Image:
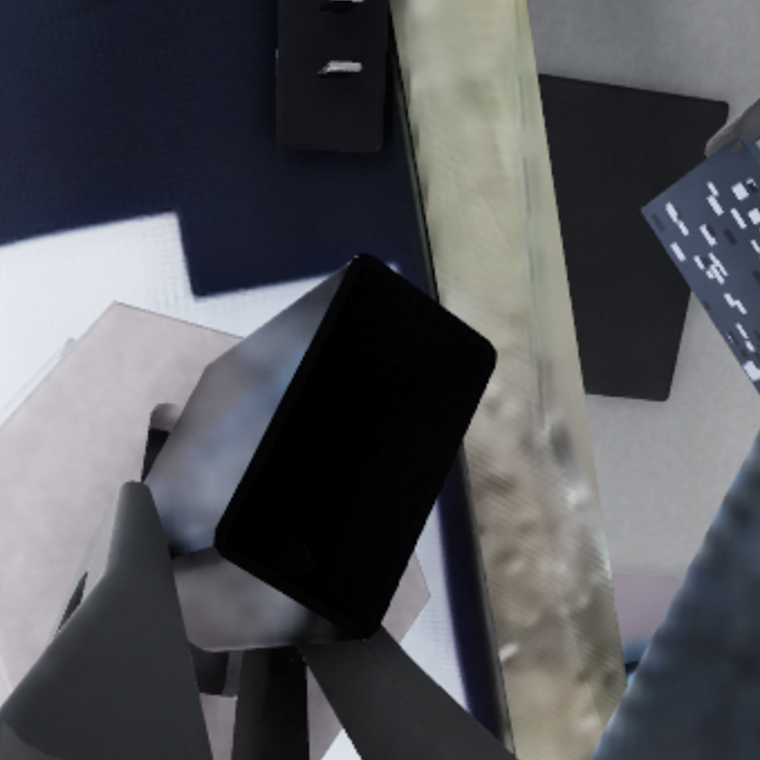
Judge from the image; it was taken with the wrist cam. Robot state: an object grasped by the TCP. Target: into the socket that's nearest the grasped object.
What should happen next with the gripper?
Roll the object 19° counterclockwise, as seen from its tail end. Shift the object 6.8 mm down in the image and 2.8 mm toward the camera. Then guide it straight in.
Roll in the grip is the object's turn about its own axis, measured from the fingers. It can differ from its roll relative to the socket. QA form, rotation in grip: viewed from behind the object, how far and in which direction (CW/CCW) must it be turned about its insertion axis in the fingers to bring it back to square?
12° CCW
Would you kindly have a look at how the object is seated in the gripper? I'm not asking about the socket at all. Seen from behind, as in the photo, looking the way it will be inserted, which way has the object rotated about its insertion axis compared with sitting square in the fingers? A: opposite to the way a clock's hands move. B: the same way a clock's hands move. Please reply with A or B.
B
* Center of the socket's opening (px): x=207, y=551
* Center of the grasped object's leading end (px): x=212, y=504
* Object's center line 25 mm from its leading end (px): x=276, y=478
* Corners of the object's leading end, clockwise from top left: x=210, y=355, x=324, y=431, x=214, y=657, x=86, y=585
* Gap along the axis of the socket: 1.7 mm
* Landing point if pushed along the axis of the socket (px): x=208, y=505
